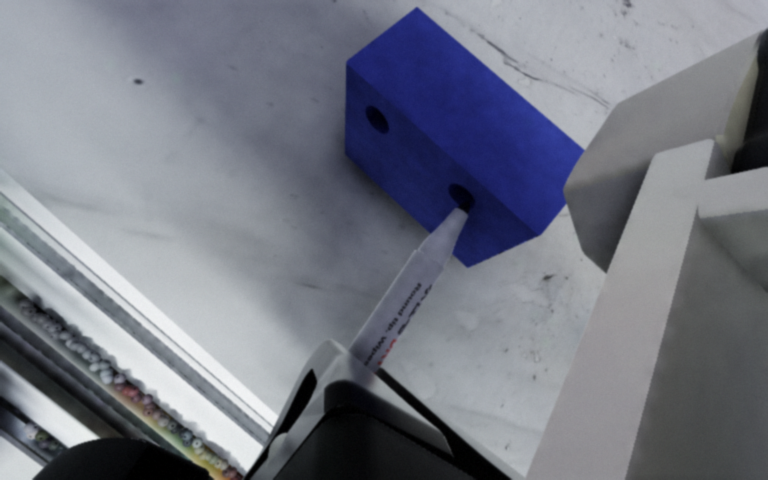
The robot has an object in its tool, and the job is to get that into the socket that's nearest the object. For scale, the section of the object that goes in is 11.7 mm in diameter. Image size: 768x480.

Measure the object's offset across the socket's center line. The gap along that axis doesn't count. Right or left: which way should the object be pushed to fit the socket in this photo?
It should be pushed to the left.
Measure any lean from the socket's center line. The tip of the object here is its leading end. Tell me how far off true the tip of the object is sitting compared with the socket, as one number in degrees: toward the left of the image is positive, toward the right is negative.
9°
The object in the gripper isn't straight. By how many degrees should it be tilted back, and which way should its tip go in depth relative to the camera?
10°, tip away from the camera
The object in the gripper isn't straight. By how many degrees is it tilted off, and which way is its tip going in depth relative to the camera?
10°, tip toward the camera
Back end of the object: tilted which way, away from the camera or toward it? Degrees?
Away from the camera, 10°
